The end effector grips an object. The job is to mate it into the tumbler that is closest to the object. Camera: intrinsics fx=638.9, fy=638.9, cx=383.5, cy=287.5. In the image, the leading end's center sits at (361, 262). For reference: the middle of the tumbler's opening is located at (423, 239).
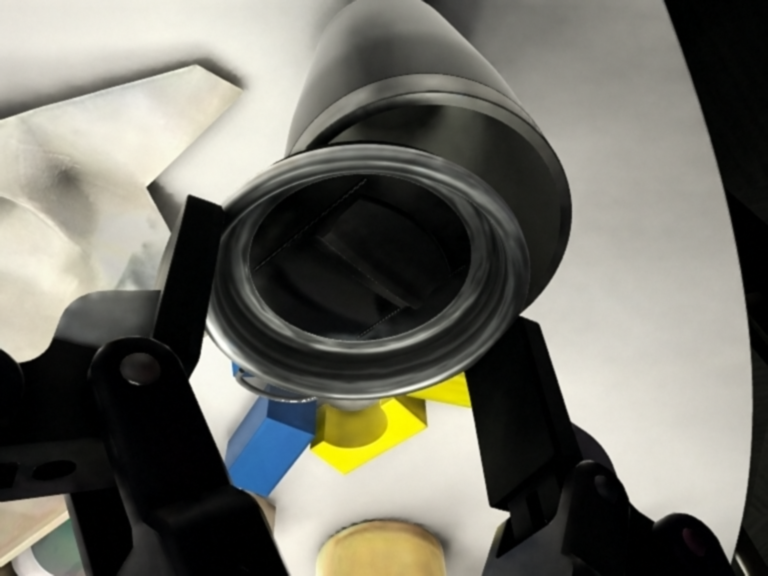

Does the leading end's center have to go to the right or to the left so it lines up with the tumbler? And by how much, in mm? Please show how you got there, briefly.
Leading end at (361, 262), tumbler at (423, 239)
Gap along the axis ≈ 9.5 mm
Pushed straight in, it lands at (359, 241)
Its miss has a component of 63.3 px to the left
Scale that way ≈ 4.22 px/mm
Offset = 63.3 / 4.22 = 15.0 mm
=> Right, 15.0 mm

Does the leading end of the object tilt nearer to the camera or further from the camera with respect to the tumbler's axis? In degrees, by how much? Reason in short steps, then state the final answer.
If it were straight, the object would be seen about 33° from end-on
It's seen about 41° from end-on
Its rear end leans 41 - 33 = 8° further from the camera, so its leading end points nearer to the camera
=> Nearer, 8 deg

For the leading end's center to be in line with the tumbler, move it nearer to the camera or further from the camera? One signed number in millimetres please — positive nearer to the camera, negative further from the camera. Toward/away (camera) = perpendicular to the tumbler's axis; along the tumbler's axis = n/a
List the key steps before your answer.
Leading end at (361, 262), tumbler at (423, 239)
Gap along the axis ≈ 9.5 mm
Pushed straight in, it lands at (359, 241)
Its miss has a component of 7.0 px nearer to the camera
Scale that way ≈ 3.62 px/mm
Offset = 7.0 / 3.62 = 1.9 mm
=> -1.9
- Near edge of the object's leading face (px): (337, 137)
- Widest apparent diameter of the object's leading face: 289 px
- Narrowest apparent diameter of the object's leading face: 218 px
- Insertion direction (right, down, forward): [-0.06, -0.57, 0.82]
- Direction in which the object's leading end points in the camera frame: [-0.07, -0.69, 0.72]
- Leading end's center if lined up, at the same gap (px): (428, 260)
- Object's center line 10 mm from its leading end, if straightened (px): (362, 288)
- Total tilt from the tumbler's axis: 9 deg
